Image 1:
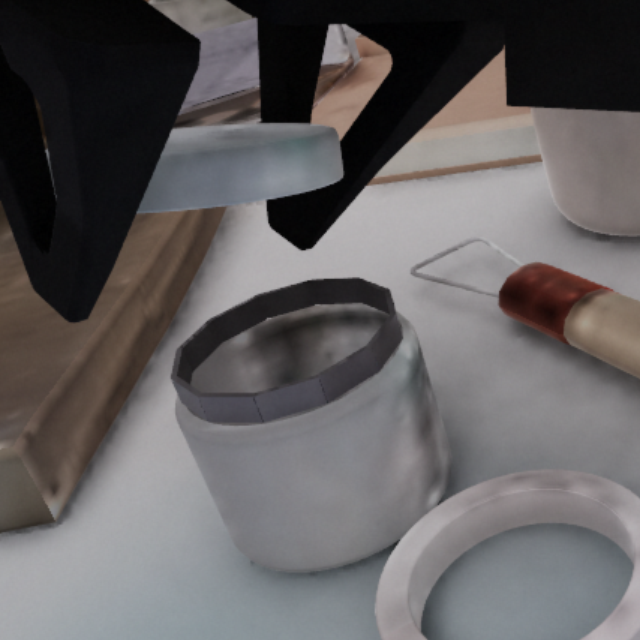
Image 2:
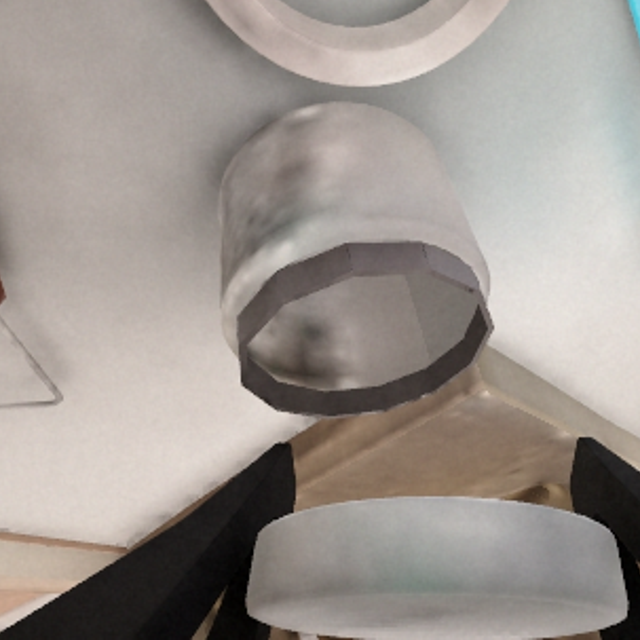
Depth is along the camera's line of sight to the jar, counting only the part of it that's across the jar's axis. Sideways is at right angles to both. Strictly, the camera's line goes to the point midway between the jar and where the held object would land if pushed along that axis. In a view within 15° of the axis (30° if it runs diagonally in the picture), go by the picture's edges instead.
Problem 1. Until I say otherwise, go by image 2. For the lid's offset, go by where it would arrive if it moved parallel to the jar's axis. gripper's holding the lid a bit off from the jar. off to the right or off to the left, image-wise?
to the right
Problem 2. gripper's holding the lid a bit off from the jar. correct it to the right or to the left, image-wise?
to the left
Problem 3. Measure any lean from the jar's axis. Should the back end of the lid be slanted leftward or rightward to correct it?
It should be slanted rightward.
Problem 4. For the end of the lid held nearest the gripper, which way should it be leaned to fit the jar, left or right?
right
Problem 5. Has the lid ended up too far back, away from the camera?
Yes
